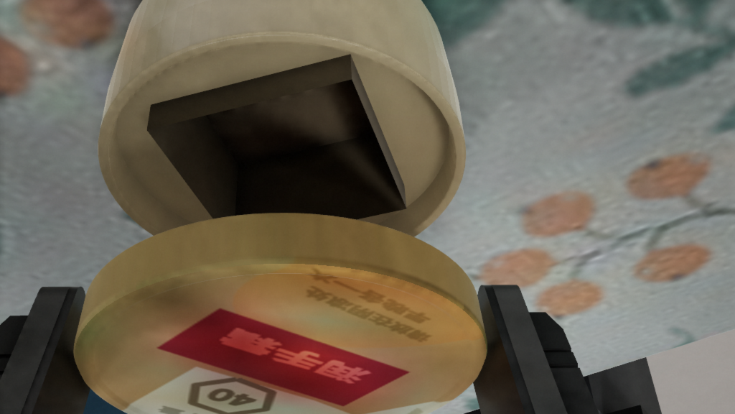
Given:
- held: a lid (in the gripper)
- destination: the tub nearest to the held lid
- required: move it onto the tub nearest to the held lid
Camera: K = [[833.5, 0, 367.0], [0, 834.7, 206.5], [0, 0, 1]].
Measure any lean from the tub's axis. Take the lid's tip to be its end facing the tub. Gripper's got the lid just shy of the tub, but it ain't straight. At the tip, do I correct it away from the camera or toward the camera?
Away
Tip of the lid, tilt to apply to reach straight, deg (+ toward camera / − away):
-1.9°
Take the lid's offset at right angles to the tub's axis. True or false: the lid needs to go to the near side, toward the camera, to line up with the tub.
True
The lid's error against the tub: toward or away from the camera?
Away
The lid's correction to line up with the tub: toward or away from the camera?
Toward
